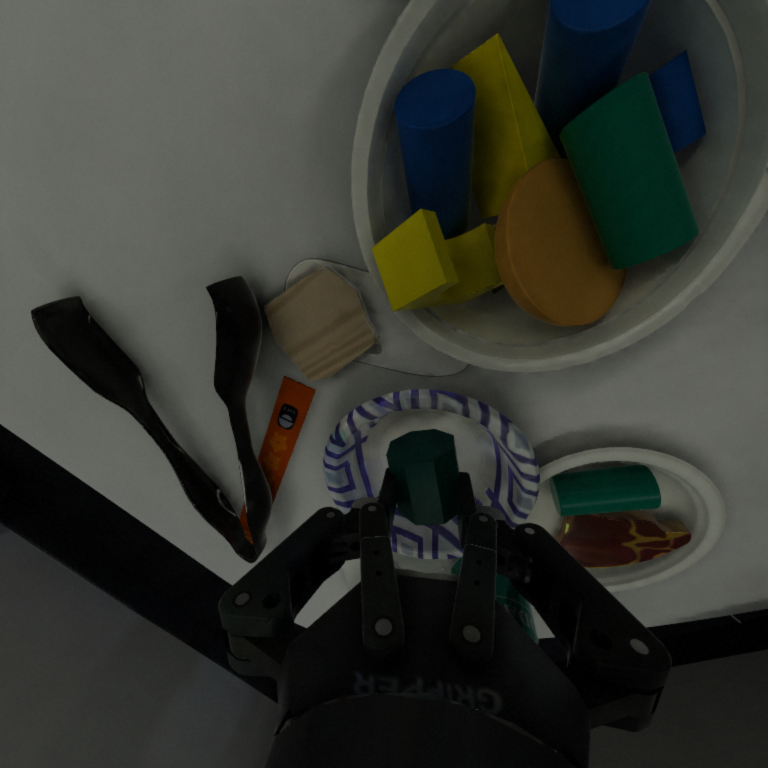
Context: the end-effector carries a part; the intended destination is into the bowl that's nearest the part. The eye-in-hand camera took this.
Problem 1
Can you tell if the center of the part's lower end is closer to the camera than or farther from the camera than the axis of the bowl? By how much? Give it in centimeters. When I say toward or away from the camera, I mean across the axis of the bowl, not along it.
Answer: closer, 3.19 cm
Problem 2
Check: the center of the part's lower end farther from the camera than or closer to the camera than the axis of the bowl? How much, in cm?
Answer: closer, 3.19 cm
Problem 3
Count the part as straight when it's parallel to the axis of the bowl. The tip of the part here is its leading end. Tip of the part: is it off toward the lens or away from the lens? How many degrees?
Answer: Away from the lens, 8°
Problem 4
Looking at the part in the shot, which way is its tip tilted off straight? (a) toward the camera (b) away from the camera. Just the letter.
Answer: b
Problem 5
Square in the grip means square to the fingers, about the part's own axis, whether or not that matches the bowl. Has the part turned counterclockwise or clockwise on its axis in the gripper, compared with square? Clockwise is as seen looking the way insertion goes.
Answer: counterclockwise
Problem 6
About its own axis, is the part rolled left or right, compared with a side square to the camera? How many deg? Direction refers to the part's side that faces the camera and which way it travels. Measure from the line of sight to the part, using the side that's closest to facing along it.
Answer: left, 13°
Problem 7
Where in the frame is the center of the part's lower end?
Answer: x=427, y=457
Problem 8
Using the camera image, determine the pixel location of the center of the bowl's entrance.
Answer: x=424, y=488
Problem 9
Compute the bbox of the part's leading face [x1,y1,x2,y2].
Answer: [407, 428, 446, 485]
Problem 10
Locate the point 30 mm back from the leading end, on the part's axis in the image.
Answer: x=425, y=485
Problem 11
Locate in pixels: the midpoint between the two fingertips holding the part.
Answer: x=426, y=484
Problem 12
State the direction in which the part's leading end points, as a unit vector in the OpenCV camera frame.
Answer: [0.16, -0.31, 0.94]
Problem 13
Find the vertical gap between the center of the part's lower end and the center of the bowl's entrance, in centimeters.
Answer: 0.56 cm
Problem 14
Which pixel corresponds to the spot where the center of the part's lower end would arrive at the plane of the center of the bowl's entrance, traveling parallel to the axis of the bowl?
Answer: x=427, y=452
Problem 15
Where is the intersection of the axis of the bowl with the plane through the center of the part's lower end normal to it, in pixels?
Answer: x=424, y=494
